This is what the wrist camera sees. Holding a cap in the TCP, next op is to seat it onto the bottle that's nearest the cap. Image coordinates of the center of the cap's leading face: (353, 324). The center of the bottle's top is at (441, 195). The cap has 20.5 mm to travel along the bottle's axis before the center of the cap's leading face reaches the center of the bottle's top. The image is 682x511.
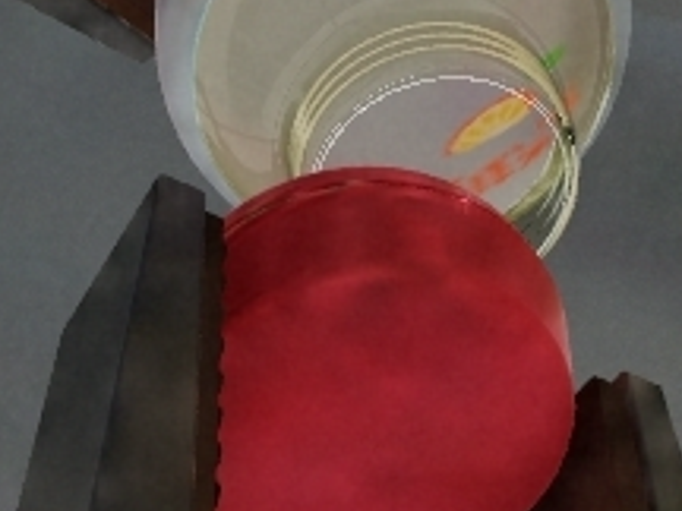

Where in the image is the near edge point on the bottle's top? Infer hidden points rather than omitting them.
(412, 73)
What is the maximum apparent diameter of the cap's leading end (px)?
381 px
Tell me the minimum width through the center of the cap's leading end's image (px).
306 px
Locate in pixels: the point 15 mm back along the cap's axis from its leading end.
(369, 420)
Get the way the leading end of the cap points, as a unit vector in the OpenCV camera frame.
[-0.06, -0.62, 0.78]
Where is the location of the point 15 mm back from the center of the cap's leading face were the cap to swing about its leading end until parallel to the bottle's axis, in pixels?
(372, 417)
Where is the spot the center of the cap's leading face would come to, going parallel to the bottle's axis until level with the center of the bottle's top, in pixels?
(331, 217)
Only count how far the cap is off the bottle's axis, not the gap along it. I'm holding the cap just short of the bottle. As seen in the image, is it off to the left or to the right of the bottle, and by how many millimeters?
To the left, 12.0 mm
